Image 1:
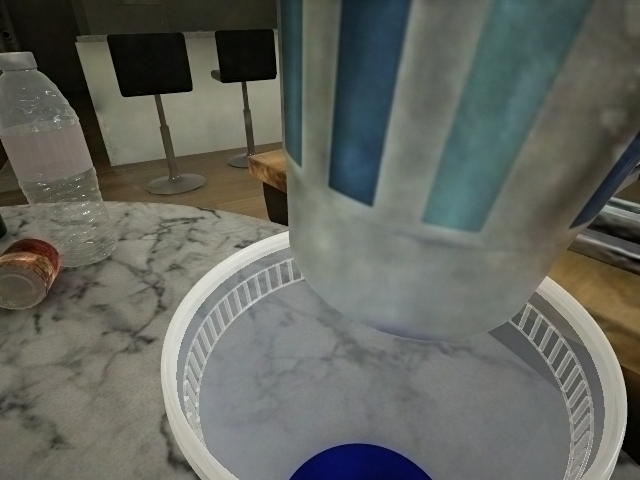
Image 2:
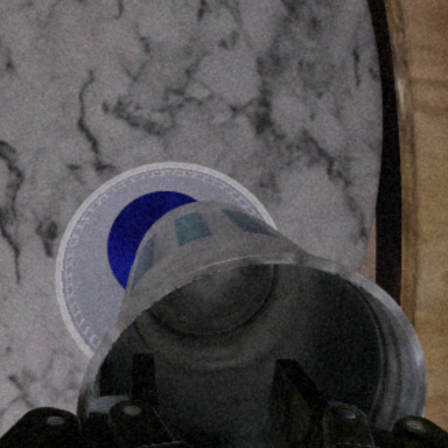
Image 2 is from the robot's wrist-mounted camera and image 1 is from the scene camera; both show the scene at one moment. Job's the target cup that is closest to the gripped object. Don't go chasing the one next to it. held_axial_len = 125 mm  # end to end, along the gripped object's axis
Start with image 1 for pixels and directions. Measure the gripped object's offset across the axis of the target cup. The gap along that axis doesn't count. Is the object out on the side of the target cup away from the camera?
Yes
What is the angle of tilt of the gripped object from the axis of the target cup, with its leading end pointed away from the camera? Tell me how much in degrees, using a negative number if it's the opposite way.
7
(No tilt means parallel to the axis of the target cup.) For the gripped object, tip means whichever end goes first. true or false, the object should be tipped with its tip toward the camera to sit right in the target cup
true
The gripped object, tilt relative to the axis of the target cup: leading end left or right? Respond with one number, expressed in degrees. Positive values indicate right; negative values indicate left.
-9
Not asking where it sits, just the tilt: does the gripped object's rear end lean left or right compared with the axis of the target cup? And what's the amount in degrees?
Right, 9°
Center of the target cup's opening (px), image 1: (377, 310)
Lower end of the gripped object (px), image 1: (401, 256)
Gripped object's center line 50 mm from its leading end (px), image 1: (451, 86)
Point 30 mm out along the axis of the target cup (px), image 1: (383, 214)
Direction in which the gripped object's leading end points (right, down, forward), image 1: [-0.10, 0.79, 0.60]
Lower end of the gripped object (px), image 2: (206, 269)
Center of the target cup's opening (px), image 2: (172, 281)
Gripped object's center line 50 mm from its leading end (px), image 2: (222, 315)
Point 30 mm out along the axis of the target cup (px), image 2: (176, 293)
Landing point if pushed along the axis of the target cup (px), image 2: (204, 266)
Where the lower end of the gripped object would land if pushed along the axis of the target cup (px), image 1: (398, 280)
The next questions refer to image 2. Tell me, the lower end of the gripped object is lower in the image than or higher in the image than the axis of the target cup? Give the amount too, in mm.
Higher, 7.5 mm
